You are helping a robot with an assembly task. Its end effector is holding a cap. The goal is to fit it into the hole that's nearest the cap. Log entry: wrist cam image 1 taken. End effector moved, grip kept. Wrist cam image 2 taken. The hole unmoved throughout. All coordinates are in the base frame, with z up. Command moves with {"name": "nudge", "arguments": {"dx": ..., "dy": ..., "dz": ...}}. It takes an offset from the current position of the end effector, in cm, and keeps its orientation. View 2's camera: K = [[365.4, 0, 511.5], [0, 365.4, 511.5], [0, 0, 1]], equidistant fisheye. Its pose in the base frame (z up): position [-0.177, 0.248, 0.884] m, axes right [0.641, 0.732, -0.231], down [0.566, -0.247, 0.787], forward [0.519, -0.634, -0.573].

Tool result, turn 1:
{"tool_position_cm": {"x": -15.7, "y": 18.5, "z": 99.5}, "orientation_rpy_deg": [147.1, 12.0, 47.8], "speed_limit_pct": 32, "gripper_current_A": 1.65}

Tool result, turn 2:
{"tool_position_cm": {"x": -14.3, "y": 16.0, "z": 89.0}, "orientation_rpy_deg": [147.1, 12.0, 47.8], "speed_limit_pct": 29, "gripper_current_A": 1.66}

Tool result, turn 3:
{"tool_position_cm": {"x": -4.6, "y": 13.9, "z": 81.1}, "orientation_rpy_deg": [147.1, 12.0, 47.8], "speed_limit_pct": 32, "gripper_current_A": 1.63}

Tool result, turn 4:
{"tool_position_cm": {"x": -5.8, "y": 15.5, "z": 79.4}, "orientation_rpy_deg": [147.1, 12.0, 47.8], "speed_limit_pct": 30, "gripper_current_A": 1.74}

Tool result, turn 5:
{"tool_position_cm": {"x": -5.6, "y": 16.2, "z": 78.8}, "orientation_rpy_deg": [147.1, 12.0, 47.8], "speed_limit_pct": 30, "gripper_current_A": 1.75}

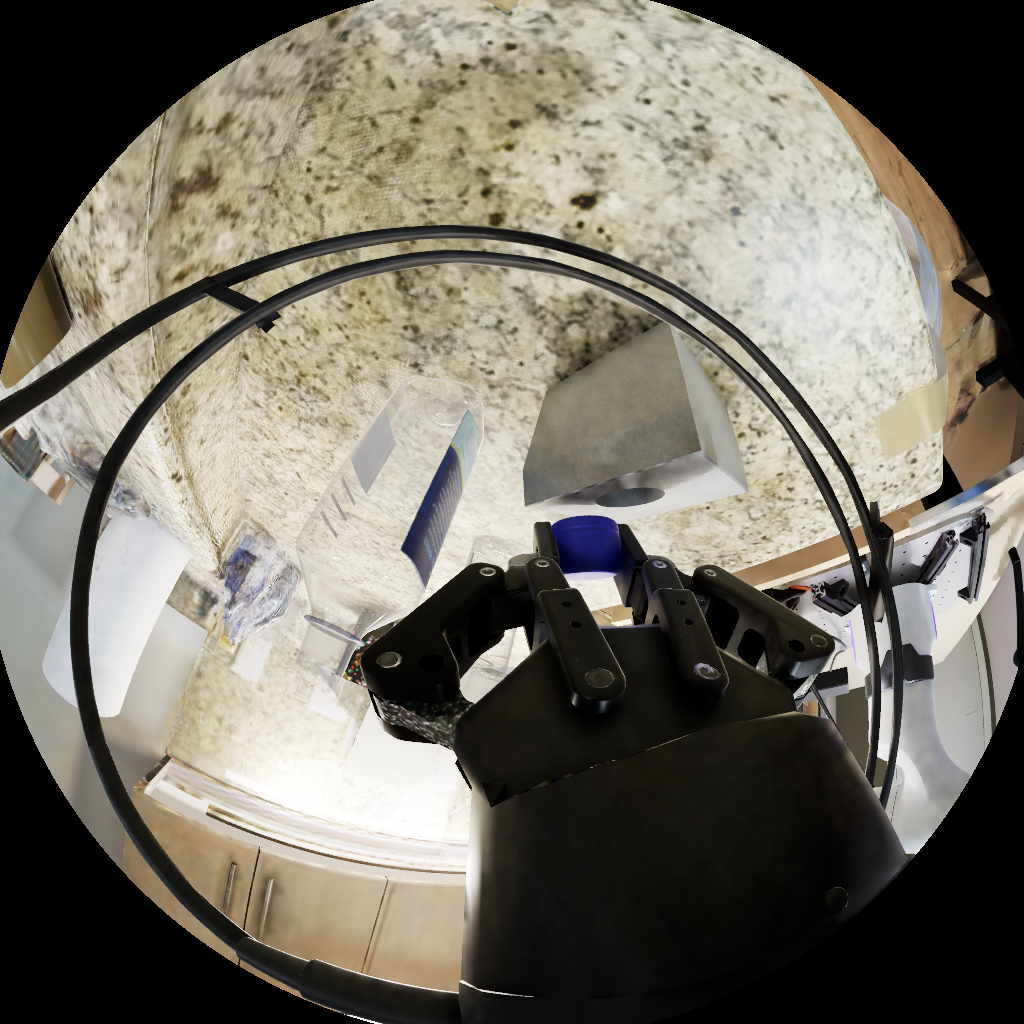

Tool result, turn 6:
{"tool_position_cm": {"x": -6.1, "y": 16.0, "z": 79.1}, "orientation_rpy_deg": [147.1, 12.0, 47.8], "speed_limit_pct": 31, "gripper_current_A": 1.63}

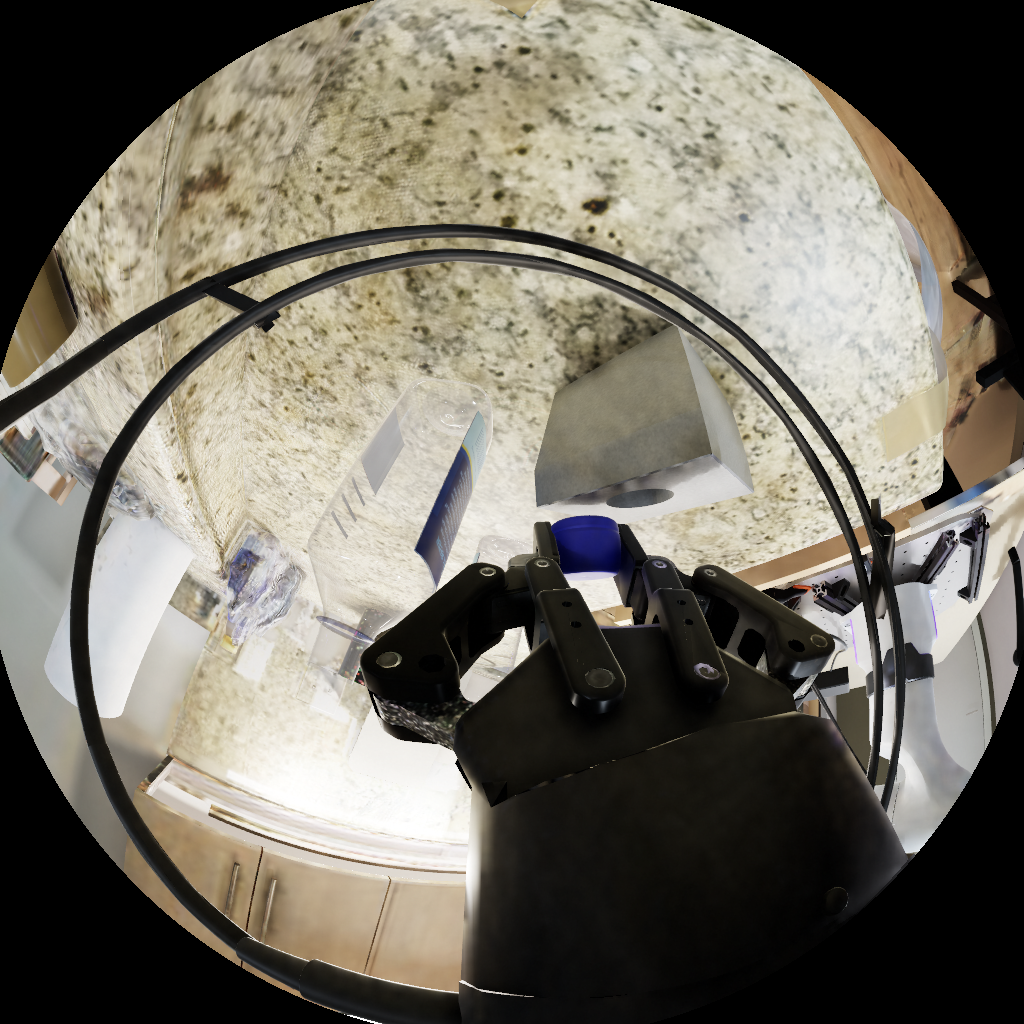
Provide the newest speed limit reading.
31%
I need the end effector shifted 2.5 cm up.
{"name": "nudge", "arguments": {"dx": 0.0, "dy": 0.0, "dz": 2.5}}
